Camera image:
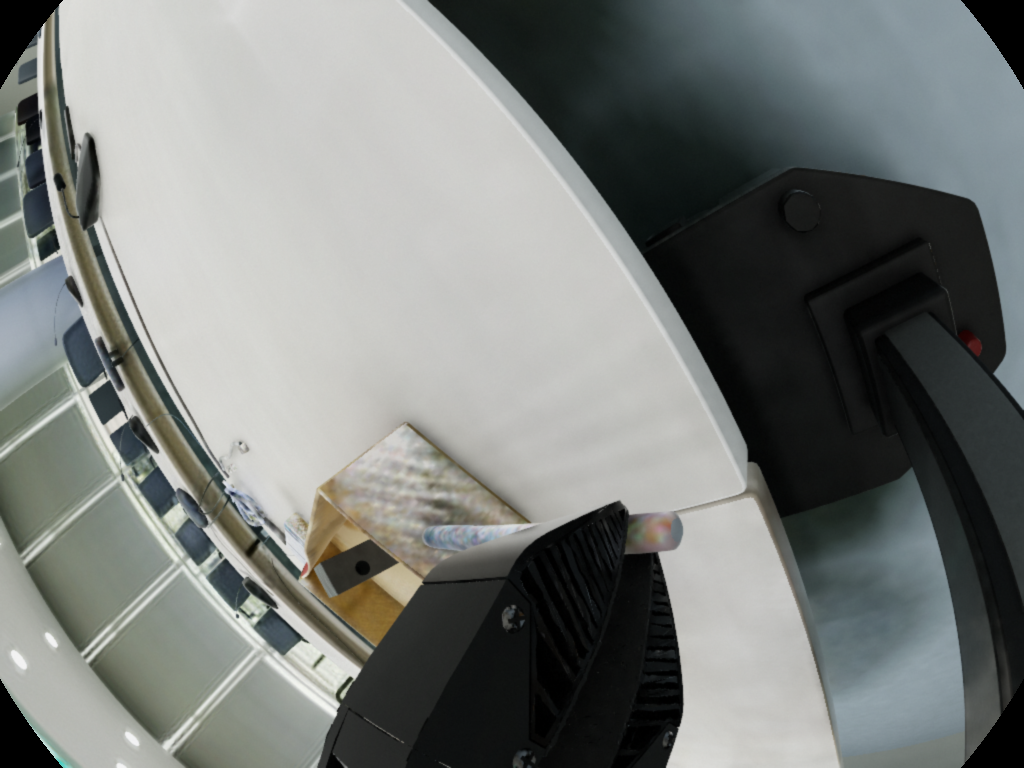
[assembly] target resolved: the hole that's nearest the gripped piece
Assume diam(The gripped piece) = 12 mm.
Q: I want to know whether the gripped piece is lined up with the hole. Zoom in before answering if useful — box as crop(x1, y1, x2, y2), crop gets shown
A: crop(330, 460, 500, 630)
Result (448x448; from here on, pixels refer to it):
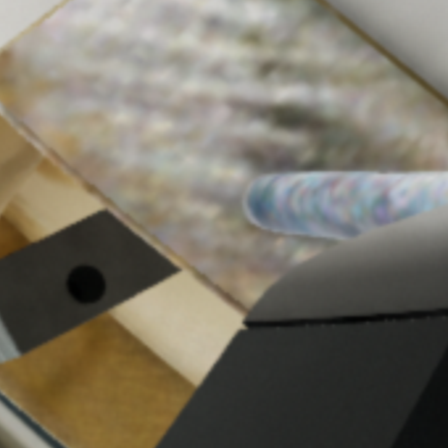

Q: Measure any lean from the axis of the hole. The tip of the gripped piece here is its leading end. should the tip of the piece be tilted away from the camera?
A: no
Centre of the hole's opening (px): [86, 284]
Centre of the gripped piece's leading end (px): [264, 201]
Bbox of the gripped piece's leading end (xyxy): [240, 175, 288, 227]
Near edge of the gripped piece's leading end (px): [242, 213]
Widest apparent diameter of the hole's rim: 41 px
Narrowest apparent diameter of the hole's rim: 37 px
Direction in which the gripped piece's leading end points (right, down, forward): [-0.57, 0.30, 0.76]
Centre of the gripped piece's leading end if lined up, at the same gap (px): [256, 193]
